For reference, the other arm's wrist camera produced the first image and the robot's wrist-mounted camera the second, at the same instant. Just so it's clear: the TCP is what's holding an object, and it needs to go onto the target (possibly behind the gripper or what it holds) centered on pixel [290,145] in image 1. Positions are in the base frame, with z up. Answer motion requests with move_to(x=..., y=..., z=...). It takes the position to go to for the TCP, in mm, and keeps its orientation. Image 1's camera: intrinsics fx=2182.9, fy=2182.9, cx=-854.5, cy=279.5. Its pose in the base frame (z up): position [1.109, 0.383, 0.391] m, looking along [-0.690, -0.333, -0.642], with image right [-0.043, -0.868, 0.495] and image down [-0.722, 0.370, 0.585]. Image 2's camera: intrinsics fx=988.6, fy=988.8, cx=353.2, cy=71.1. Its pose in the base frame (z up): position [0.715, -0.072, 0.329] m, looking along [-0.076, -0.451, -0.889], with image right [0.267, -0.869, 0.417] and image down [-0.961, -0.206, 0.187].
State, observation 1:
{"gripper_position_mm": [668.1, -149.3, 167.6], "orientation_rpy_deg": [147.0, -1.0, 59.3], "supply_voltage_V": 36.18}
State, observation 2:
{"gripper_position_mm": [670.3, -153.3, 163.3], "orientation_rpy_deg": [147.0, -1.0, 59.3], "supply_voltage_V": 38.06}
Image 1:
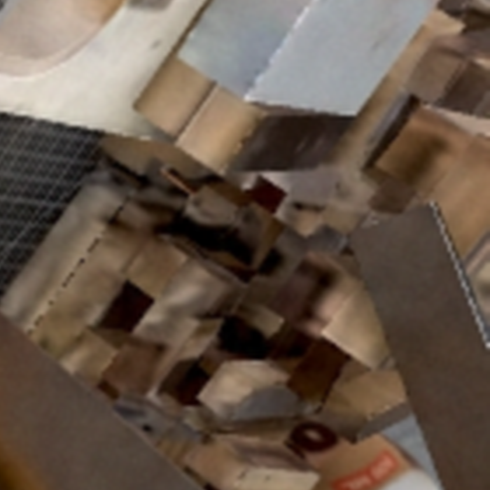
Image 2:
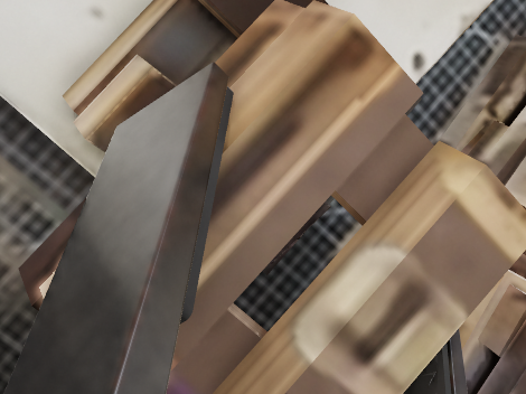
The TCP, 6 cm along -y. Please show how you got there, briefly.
Now at [670.3, -153.3, 163.3]
Move by [0.0, -60.0, 0.0]
x: 670.3 + 0.0 = 670.3
y: -153.3 - 60.0 = -213.3
z: 163.3 + 0.0 = 163.3
So: move_to(x=670.3, y=-213.3, z=163.3)

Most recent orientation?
[147.0, -1.0, 59.3]
